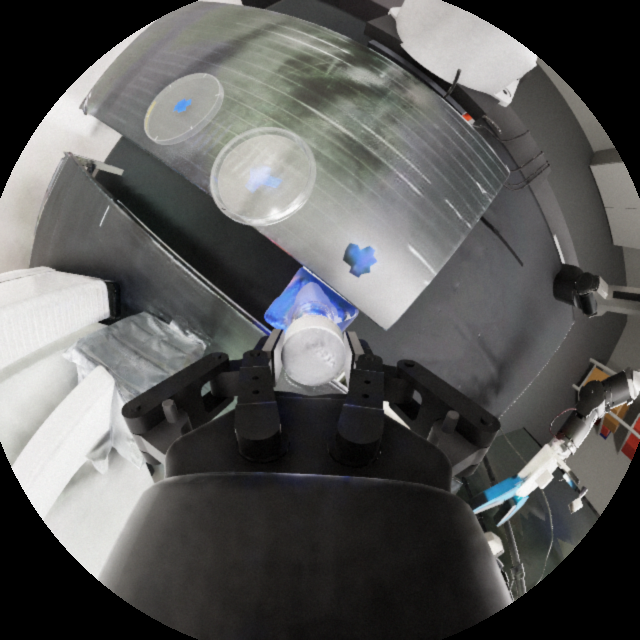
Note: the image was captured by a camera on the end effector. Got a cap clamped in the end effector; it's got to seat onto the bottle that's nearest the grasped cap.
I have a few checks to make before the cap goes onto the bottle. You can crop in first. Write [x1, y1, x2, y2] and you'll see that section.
[270, 290, 370, 390]
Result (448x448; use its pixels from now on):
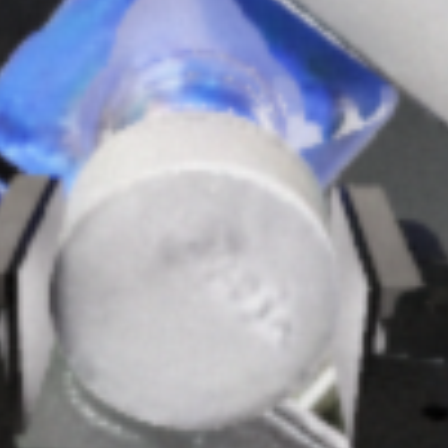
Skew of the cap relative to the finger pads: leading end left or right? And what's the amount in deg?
left, 1°
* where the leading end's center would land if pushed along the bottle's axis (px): (196, 173)
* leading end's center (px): (196, 238)
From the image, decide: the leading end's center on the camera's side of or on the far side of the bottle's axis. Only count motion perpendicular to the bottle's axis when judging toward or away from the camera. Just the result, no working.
camera's side
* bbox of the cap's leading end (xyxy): [62, 110, 328, 354]
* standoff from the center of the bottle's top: 31.0 mm
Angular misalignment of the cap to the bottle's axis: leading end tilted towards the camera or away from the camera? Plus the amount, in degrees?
towards, 1°
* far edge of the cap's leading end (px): (195, 355)
